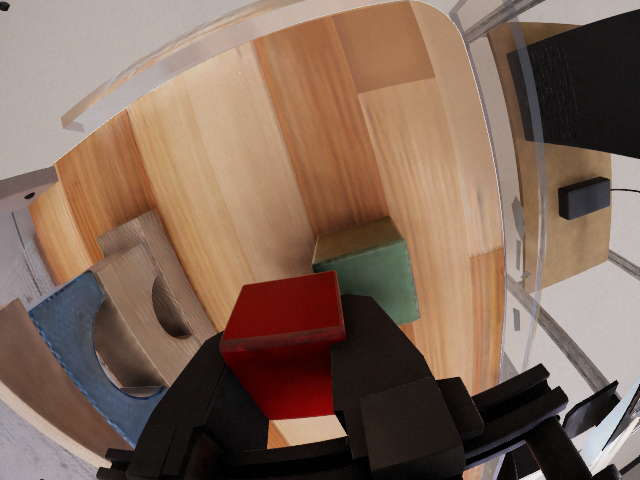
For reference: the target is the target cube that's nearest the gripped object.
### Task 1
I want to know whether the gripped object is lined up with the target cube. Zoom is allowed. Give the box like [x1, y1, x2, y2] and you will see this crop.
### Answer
[80, 120, 430, 470]
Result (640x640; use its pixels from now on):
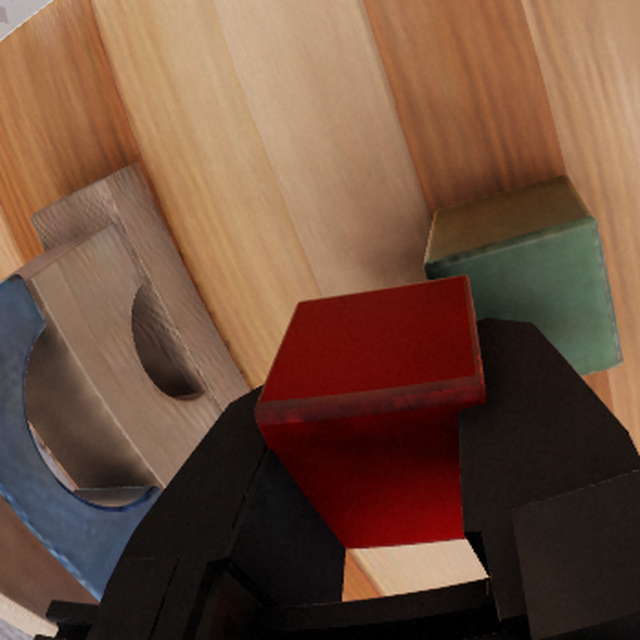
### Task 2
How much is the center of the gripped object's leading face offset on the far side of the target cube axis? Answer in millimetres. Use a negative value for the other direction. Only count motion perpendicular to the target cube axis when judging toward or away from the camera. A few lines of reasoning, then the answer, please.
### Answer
Leading end at [400, 360], target cube at [530, 320]
Gap along the axis ≈ 2.6 mm
Pushed straight on, it lands at [401, 351]
Its miss has a component of 33.9 px away from the camera
Scale that way ≈ 4.87 px/mm
Offset = 33.9 / 4.87 = 7.0 mm
Final answer: 7.0
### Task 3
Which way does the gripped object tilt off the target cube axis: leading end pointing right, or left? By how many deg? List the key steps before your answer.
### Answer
Leading end at [400, 360]
20 mm back along its center line: [393, 439]
If it were straight, that would be at [383, 438]
The difference has a component of 9.8 px right
At about 6.98 px/mm, that's 9.8 / 6.98 = 1.4 mm
Its tail end leans asin(1.4 / 20) = 4° that way, so its leading end points left
Final answer: 4° left
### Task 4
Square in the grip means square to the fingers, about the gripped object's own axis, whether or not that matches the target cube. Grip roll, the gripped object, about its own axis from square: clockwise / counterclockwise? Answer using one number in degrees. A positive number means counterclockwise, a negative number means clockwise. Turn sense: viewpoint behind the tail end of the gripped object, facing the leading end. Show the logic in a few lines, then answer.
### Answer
Across its leading end, its midline runs from [322, 370] to [481, 347]
Square in the fingers, that would run from [326, 379] to [478, 337]
So it's rolled about 8° clockwise
Final answer: -8
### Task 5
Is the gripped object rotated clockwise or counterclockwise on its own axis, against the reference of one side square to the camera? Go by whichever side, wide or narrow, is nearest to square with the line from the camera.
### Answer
counterclockwise
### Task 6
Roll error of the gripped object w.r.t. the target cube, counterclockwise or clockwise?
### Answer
clockwise
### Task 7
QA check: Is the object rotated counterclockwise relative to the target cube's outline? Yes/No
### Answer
No
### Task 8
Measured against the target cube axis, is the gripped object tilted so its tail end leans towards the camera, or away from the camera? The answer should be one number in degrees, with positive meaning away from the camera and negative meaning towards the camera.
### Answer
0
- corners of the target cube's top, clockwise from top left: [419, 265], [597, 216], [626, 367], [471, 406]
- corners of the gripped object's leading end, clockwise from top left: [297, 297], [467, 270], [492, 412], [345, 431]
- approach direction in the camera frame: [0.06, -0.34, 0.94]
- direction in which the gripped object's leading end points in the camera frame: [-0.01, -0.35, 0.94]
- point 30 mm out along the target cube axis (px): [551, 442]
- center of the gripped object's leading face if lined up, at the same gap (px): [531, 328]
